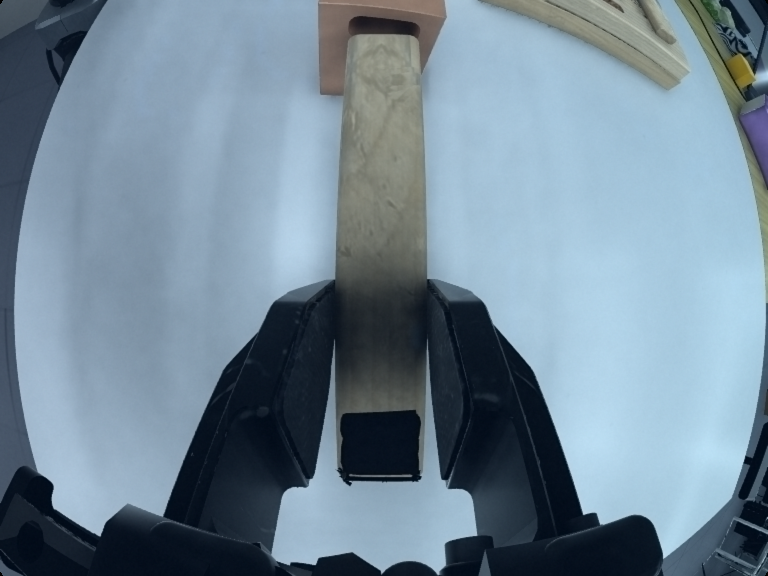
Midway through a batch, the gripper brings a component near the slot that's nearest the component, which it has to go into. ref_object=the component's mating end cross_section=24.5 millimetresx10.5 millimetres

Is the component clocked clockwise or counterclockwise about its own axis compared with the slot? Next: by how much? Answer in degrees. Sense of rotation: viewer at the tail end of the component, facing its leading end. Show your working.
Across its leading end, its midline runs from [348, 43] to [418, 44]
Matched to the slot, that would run from [348, 40] to [417, 47]
So it's rolled about 8° counterclockwise
=> counterclockwise, 8°
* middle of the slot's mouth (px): [384, 29]
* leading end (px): [383, 42]
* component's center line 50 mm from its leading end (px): [381, 164]
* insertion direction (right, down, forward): [0.03, -1.00, 0.05]

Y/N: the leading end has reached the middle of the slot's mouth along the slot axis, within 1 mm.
no
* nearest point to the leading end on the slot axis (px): [383, 43]
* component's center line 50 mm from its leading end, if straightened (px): [378, 164]
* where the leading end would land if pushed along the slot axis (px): [384, 29]
